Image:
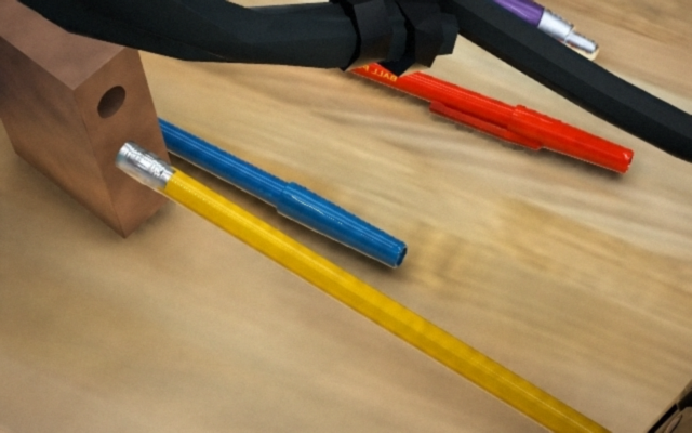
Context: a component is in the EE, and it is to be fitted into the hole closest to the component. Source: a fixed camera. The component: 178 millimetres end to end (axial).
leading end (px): (124, 153)
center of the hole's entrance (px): (111, 102)
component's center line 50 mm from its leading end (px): (288, 253)
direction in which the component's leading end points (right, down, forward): [-0.83, -0.50, 0.25]
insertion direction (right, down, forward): [-0.73, -0.53, 0.43]
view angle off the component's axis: 67.8 deg
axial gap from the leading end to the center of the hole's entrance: 11.8 mm
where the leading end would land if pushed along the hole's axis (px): (93, 130)
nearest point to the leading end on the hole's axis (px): (143, 125)
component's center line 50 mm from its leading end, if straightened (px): (266, 261)
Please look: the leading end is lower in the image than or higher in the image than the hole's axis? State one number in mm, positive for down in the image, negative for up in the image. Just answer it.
8.5
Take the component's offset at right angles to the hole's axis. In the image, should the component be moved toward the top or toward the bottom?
Top
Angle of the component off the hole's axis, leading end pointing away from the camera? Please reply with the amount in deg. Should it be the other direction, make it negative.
-10.7
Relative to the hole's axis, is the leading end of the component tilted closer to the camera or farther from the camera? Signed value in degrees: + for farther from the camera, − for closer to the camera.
-10.7
